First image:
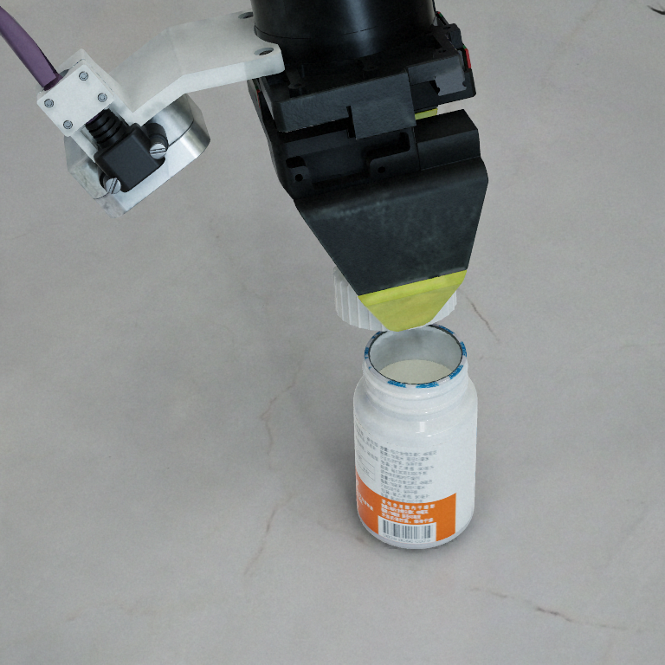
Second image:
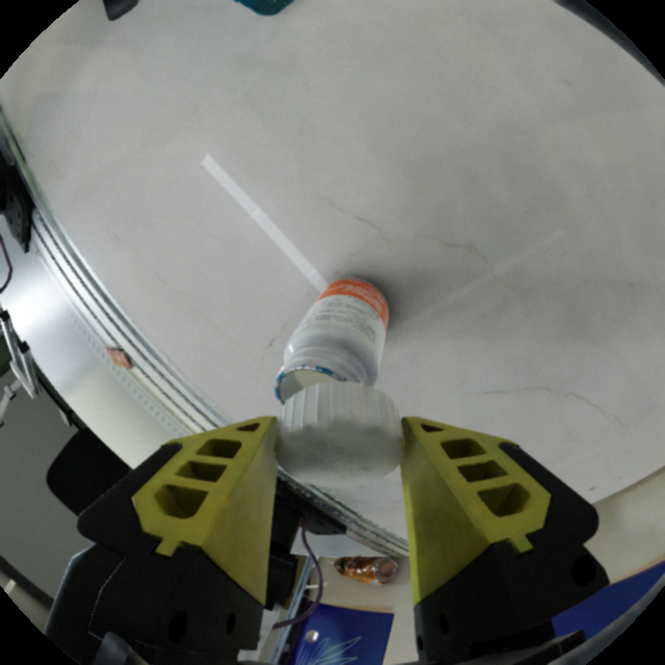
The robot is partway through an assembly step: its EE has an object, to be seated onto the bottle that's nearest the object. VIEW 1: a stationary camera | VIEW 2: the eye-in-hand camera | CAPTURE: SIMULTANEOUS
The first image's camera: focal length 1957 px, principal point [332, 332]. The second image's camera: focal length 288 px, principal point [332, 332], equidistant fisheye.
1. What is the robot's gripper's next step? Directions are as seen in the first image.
Tilt the object's tail end 3° right and 14° towards the camera, pivoting on its leading end. Move the object 0.7 cm right and 1.1 cm towards the camera. Then guide it straight on.
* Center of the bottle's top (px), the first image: [415, 352]
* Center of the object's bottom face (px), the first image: [396, 305]
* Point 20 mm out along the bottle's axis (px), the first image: [415, 308]
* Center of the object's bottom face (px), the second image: [339, 424]
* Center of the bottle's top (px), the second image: [316, 401]
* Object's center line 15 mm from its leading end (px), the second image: [340, 460]
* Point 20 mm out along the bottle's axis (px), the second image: [299, 440]
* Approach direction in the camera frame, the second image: [0.25, -0.53, 0.81]
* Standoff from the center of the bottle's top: 1.2 cm
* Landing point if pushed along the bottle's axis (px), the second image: [346, 399]
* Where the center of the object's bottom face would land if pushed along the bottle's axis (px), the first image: [396, 332]
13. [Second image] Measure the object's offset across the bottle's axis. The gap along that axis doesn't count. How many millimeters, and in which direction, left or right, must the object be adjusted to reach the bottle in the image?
11 mm, left
